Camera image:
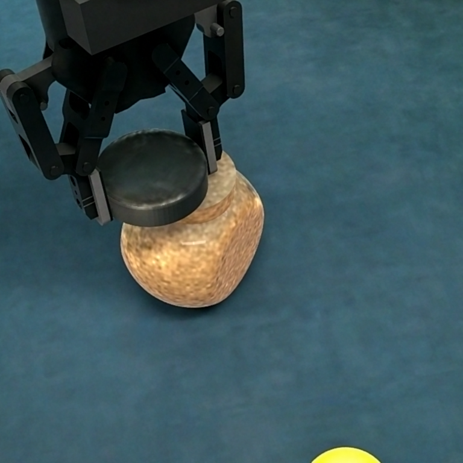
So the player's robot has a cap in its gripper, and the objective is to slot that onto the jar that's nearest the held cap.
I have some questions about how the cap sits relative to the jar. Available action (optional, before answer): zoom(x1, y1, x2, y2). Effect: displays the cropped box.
zoom(0, 60, 280, 340)
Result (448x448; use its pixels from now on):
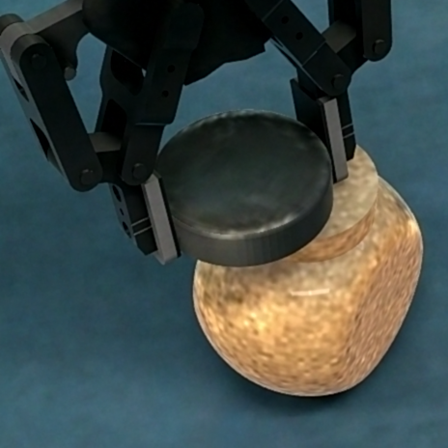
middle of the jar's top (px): [305, 183]
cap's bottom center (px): [244, 201]
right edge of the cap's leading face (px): [333, 194]
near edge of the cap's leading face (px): [247, 267]
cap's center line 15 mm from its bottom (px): [241, 172]
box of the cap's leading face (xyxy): [155, 139, 333, 267]
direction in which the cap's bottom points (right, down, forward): [0.03, 0.67, 0.74]
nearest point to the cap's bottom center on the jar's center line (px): [304, 175]
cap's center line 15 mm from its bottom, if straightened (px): [242, 174]
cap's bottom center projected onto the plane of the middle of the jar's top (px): [245, 209]
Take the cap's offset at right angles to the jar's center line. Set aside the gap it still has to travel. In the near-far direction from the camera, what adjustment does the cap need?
Move it farther from the camera.
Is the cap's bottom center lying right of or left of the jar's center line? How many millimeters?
left, 23 mm
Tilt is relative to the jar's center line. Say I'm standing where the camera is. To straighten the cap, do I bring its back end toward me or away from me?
Toward
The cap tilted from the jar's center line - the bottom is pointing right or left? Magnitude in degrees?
right, 1°
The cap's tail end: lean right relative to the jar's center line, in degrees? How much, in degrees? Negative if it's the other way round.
-1
